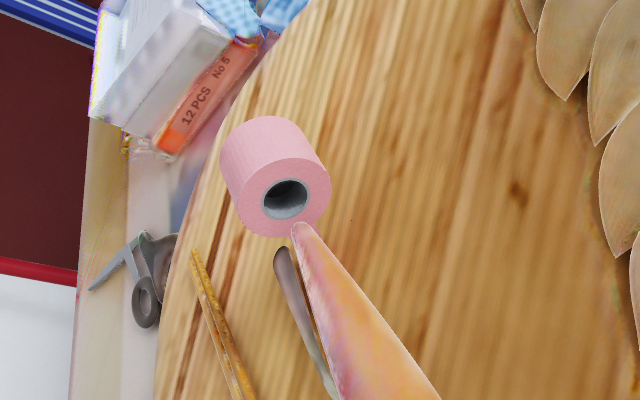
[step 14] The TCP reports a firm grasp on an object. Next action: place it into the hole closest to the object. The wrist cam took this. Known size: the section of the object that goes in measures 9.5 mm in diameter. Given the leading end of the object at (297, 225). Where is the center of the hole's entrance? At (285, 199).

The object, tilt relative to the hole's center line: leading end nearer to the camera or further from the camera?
nearer
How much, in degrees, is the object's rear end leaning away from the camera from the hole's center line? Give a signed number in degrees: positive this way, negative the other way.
5
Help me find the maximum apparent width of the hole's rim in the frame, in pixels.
46
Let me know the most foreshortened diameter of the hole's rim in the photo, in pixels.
35
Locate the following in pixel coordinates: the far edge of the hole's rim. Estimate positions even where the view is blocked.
(293, 214)
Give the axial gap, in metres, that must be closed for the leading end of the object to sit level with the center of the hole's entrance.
0.0151 m
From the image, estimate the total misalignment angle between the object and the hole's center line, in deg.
5
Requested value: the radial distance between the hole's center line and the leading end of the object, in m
0.0006
